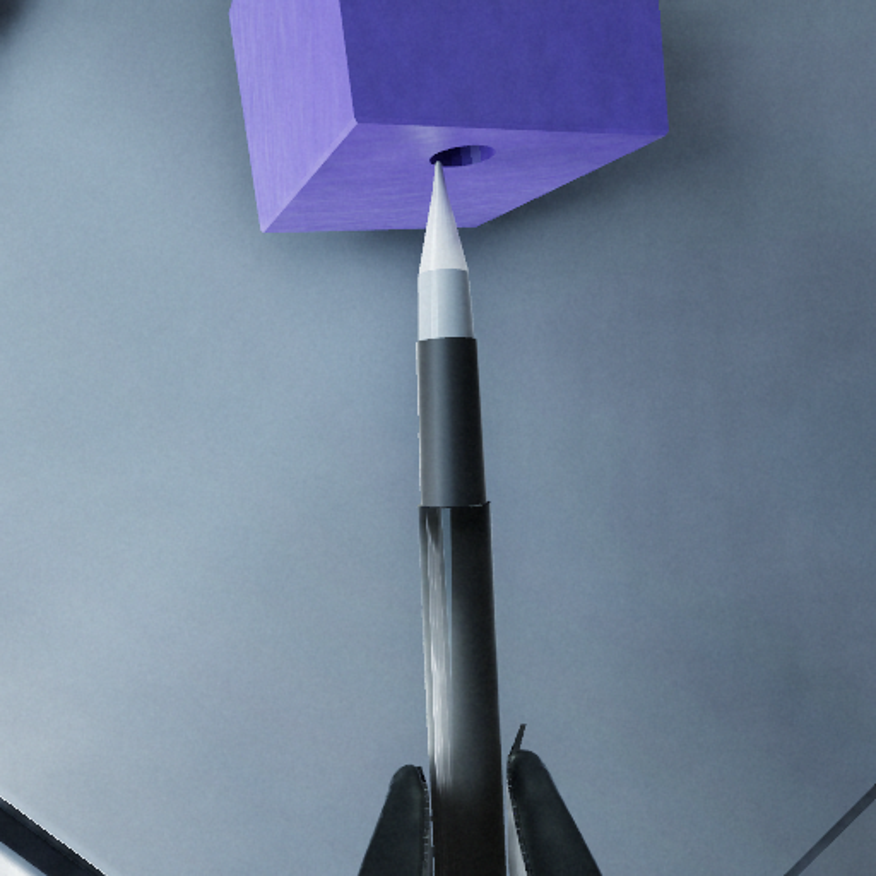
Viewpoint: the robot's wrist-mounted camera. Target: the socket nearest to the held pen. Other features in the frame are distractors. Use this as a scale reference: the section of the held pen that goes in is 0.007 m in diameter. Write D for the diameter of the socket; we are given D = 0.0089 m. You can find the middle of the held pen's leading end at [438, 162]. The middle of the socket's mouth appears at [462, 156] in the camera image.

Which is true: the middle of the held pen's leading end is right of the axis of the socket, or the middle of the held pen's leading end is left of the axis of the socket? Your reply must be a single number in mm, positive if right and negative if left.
-3.3

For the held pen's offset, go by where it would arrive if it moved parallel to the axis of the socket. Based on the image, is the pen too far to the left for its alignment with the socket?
Yes

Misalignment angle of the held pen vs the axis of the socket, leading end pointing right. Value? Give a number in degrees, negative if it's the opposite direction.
4

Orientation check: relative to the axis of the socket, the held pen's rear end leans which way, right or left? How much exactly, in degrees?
left, 4°

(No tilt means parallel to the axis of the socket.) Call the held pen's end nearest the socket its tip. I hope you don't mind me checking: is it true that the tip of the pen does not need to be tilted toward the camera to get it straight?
No

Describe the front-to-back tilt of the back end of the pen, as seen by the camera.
Leaning toward the camera

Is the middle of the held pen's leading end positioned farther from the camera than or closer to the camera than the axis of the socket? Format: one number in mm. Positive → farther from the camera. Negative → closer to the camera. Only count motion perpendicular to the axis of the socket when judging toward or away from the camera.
0.1

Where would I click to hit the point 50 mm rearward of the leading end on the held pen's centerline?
[455, 533]

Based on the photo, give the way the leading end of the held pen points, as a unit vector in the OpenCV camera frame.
[-0.04, -1.00, -0.02]

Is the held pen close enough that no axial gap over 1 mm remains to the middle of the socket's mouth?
yes

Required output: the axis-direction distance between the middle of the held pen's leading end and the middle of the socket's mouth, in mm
0.3 mm

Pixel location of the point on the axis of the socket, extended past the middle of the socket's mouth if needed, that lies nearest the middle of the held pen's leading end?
[462, 159]

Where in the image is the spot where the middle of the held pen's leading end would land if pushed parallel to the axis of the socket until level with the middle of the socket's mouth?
[438, 160]

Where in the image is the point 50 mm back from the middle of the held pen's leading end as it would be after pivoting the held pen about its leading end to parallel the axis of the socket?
[480, 523]
